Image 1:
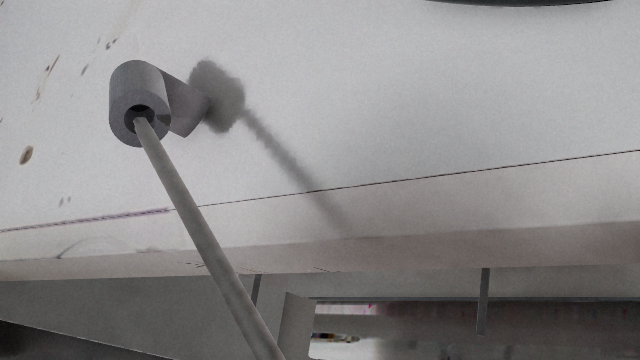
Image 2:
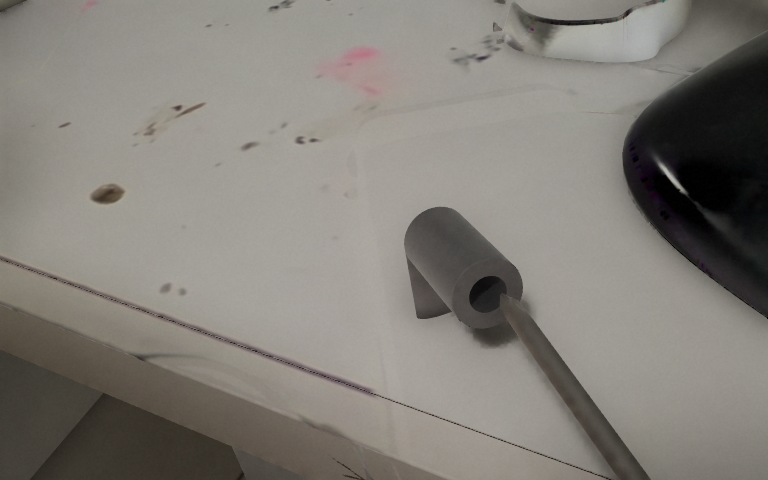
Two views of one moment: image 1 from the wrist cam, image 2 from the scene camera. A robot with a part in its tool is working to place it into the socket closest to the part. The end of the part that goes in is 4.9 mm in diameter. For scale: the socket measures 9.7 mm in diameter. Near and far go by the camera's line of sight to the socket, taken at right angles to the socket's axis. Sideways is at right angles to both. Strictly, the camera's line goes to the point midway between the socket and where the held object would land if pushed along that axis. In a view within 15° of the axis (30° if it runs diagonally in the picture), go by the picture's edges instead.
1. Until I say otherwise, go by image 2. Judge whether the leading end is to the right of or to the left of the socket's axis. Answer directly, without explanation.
right

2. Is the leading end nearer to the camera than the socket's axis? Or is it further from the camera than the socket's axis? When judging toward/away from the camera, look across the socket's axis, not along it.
nearer

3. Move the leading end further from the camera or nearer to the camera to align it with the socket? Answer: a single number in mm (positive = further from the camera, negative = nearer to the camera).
1

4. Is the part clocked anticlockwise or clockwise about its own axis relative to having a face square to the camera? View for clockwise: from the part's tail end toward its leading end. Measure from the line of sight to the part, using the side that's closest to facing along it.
anticlockwise

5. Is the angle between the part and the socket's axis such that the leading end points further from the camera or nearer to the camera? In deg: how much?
nearer, 13 deg

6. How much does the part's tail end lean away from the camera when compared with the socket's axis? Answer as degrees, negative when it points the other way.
13
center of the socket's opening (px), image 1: (140, 119)
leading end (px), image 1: (136, 117)
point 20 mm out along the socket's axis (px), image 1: (142, 143)
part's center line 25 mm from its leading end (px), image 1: (159, 158)
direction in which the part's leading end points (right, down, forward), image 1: [-0.43, -0.50, 0.75]
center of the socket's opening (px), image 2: (488, 294)
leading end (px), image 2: (501, 294)
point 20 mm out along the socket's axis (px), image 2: (523, 333)
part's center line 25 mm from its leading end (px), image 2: (553, 366)
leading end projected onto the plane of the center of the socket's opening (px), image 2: (491, 283)
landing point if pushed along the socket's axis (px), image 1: (136, 111)

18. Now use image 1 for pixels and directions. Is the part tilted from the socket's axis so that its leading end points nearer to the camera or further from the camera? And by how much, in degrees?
nearer, 8 deg
